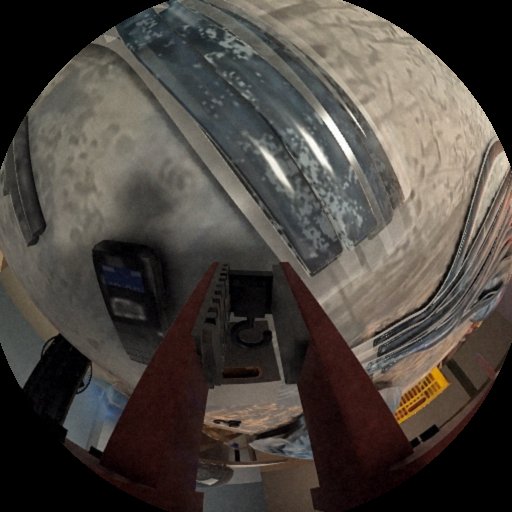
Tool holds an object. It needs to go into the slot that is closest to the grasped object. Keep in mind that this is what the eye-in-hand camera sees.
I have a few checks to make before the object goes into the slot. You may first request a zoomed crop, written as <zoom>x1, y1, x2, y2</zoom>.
<zoom>180, 260, 350, 430</zoom>
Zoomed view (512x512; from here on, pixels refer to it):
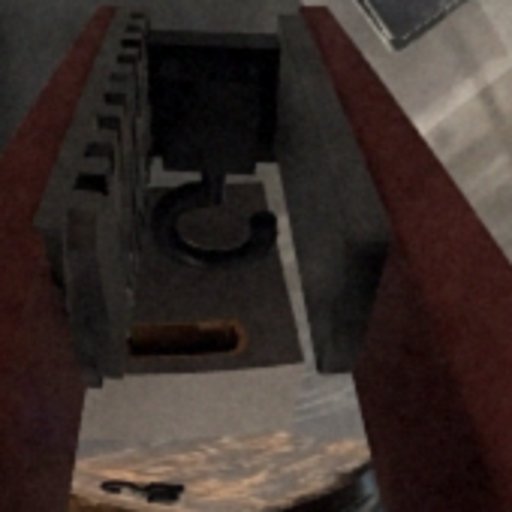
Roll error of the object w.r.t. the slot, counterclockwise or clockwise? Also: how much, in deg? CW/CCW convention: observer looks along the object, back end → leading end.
Clockwise, 9.5°
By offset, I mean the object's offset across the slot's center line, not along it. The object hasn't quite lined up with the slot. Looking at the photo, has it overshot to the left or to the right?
It has overshot to the right.
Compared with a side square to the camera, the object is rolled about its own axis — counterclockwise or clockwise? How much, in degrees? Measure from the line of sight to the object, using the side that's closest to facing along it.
Clockwise, 5.2°
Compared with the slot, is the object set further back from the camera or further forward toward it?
Further back
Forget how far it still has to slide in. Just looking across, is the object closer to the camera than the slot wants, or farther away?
farther away
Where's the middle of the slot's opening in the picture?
(178, 339)
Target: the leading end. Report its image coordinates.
(213, 270)
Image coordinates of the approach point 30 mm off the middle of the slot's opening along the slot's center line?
(169, 237)
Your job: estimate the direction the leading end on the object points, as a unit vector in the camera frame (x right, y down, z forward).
[-0.01, 0.93, 0.37]
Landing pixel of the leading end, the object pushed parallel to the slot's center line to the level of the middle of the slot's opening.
(214, 321)
